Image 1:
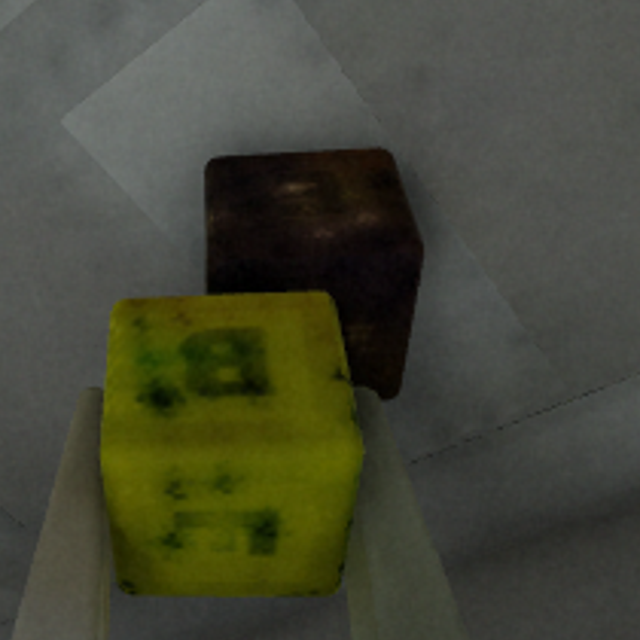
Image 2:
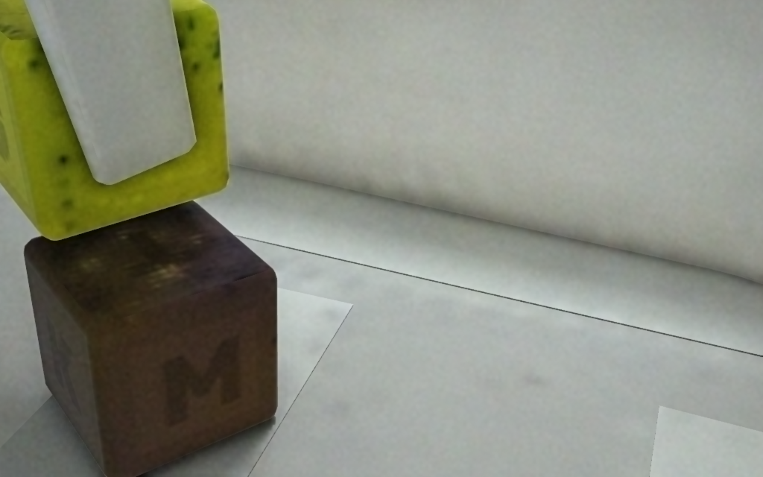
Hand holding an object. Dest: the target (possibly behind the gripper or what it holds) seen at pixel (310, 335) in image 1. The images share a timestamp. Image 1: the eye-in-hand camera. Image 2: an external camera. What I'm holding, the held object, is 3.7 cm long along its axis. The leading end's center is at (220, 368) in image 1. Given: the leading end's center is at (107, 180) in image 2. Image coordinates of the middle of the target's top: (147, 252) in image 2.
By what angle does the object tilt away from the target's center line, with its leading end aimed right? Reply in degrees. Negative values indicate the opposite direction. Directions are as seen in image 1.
0
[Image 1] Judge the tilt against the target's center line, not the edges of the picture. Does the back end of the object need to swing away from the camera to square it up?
No
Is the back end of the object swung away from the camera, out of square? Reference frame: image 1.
Yes
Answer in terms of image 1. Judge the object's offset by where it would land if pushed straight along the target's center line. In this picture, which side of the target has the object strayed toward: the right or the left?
It has strayed toward the left.
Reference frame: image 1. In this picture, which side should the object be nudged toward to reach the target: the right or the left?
It should be nudged toward the right.
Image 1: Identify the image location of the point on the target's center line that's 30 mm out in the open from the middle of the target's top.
(329, 456)
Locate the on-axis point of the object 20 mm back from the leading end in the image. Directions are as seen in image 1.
(224, 453)
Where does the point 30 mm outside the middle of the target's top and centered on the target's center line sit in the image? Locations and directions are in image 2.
(134, 101)
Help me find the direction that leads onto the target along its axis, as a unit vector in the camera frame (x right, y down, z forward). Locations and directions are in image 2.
[-0.05, 0.87, 0.50]
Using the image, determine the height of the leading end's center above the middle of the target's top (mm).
8
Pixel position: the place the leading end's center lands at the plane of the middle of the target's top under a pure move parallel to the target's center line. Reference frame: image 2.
(111, 216)
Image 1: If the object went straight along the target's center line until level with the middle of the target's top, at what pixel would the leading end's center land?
(218, 340)
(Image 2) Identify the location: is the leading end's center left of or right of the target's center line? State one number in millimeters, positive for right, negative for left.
-6
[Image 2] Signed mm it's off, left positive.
6 mm
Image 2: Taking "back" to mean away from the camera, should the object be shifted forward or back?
forward
